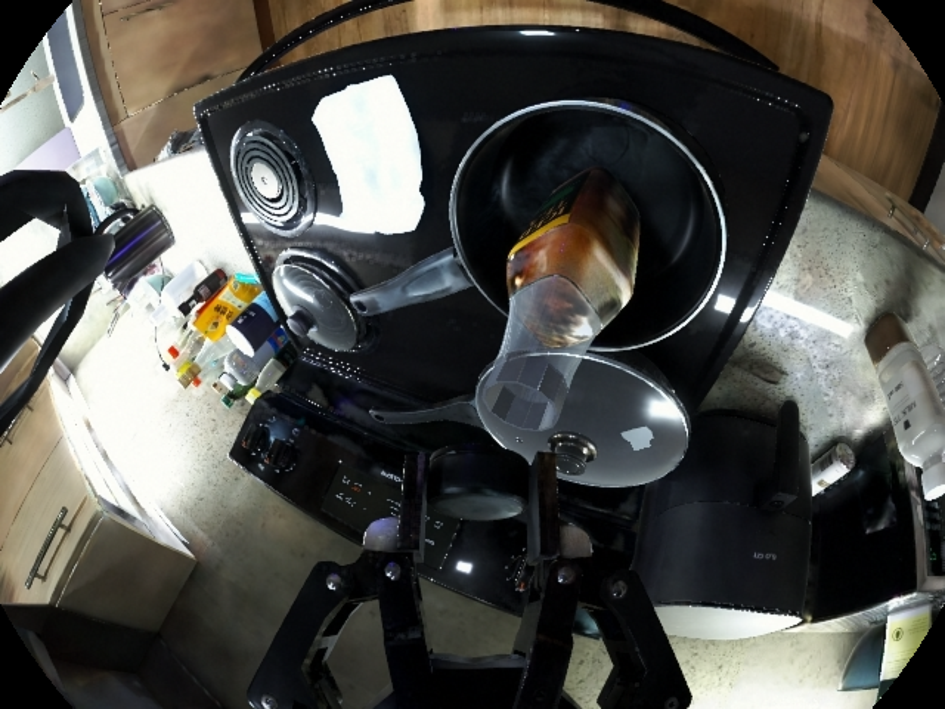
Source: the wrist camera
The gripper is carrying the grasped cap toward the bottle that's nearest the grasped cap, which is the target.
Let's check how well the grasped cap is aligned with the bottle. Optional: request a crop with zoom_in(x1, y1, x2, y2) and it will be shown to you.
zoom_in(360, 300, 590, 530)
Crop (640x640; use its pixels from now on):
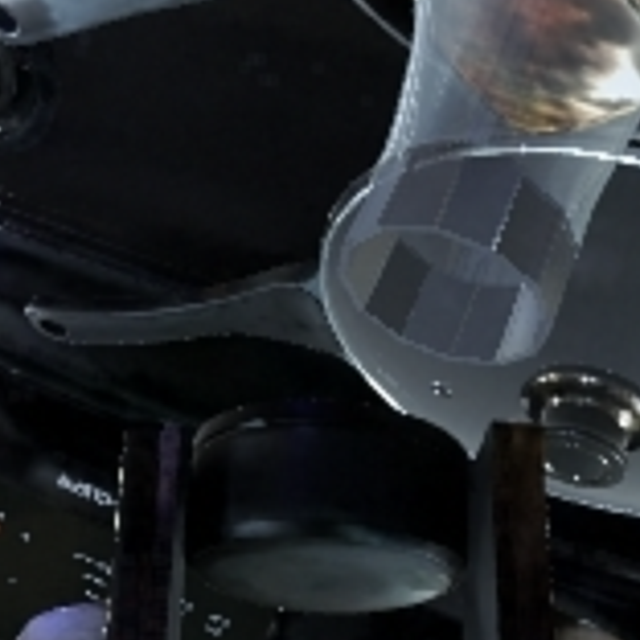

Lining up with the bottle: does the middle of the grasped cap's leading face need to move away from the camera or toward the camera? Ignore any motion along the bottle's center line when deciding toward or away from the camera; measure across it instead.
Toward

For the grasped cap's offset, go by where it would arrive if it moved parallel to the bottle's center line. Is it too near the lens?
No

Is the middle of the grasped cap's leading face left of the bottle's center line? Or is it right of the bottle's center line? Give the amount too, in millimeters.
Left, 6 mm

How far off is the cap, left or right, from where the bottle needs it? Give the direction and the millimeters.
6 mm left

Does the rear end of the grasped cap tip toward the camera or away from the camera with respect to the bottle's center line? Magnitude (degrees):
Toward, 4°

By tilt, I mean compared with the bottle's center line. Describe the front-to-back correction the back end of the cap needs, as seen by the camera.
Leaning away from the camera

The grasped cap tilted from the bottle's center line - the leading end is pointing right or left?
Left

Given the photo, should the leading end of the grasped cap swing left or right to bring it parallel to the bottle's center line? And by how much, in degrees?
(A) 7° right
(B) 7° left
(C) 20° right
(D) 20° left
C
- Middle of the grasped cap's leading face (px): (332, 453)
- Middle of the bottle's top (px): (442, 299)
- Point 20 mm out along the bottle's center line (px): (395, 408)
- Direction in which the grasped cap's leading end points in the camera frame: [0.05, -0.75, 0.66]
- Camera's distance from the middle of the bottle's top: 15.6 cm
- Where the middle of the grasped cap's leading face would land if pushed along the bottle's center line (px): (399, 306)
